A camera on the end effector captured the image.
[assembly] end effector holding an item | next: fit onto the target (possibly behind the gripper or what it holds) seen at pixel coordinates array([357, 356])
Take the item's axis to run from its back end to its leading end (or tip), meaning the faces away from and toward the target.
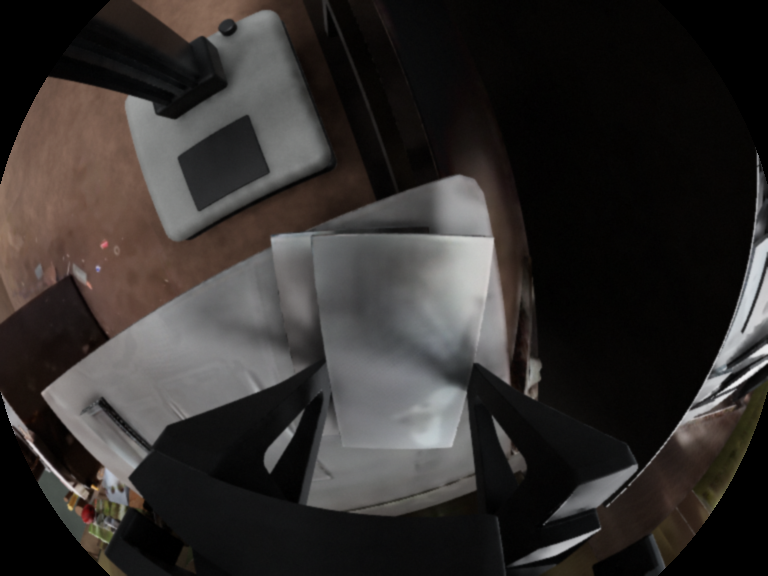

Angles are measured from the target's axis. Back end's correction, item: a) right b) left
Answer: a

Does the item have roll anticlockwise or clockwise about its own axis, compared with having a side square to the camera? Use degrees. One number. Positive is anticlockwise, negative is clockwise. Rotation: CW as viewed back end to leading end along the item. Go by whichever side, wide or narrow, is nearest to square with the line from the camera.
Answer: -2

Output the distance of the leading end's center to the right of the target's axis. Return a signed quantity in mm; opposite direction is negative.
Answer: 17.0

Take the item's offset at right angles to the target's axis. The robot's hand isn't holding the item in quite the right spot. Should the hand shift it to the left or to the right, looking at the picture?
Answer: It should shift it to the left.
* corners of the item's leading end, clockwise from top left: (312, 234), (491, 235), (451, 443), (342, 442)
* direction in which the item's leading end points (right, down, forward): [0.03, -0.41, 0.91]
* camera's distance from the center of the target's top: 12.5 cm
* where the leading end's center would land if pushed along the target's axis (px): (394, 352)
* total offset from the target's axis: 17.1 mm
